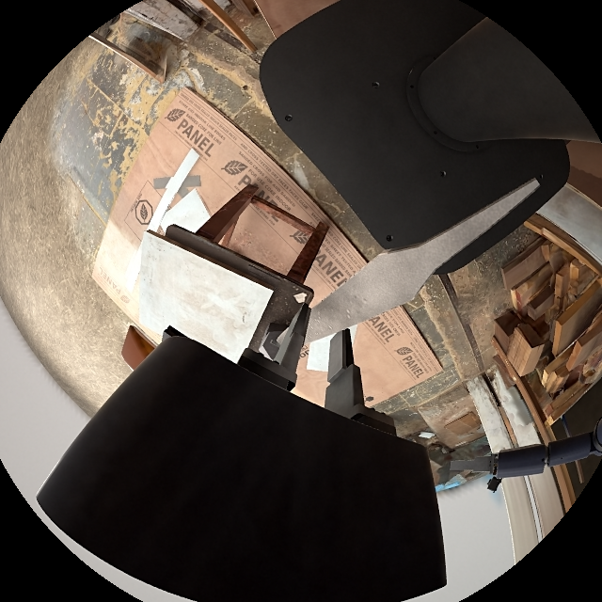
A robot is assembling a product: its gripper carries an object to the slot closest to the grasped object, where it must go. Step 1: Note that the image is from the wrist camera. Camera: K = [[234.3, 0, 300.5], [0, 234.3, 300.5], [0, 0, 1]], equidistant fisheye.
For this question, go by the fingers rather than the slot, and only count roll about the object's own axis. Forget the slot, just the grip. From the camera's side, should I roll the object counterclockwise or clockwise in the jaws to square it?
counterclockwise
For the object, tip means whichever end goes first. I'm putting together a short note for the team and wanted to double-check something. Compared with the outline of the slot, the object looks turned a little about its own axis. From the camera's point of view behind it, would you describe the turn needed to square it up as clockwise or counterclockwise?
Counterclockwise
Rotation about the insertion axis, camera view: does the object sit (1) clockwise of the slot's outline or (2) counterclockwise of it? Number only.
1
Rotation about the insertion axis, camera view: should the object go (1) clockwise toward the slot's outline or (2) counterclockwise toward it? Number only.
2
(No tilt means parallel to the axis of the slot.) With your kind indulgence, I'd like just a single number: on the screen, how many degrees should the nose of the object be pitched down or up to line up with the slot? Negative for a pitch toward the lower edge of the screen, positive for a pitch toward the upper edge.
-2°
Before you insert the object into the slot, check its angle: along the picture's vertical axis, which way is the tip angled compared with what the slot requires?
Up
